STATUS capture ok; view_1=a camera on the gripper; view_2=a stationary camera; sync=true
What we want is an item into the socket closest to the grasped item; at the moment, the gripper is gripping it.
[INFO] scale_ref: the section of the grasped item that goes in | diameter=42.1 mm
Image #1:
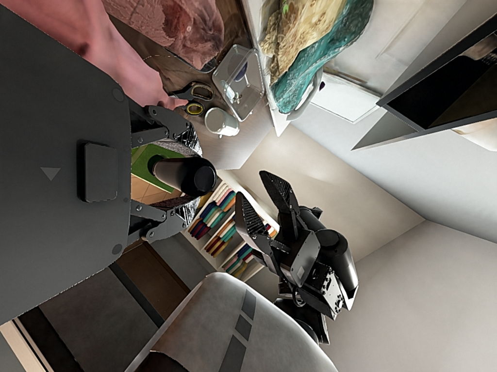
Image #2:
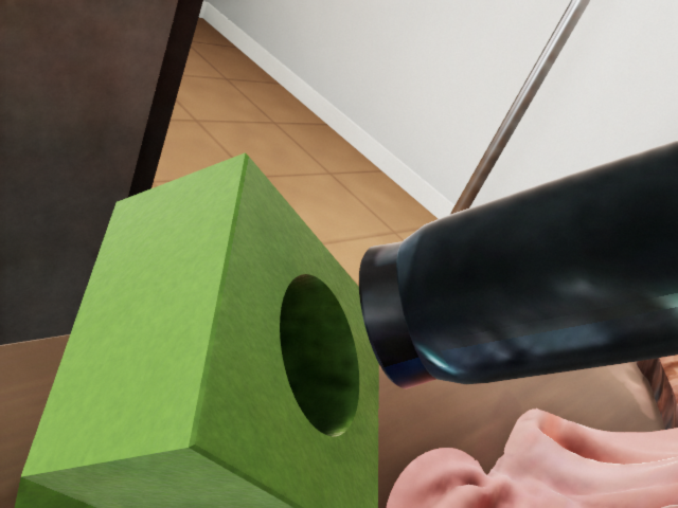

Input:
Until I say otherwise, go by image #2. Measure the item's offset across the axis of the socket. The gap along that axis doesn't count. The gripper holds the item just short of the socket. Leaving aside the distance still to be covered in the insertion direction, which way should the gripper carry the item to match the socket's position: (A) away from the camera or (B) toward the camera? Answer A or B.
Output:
B

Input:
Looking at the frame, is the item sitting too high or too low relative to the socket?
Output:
Too high

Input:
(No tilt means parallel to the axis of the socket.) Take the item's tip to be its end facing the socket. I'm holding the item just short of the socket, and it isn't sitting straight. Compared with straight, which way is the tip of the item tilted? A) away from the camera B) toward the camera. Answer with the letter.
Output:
B
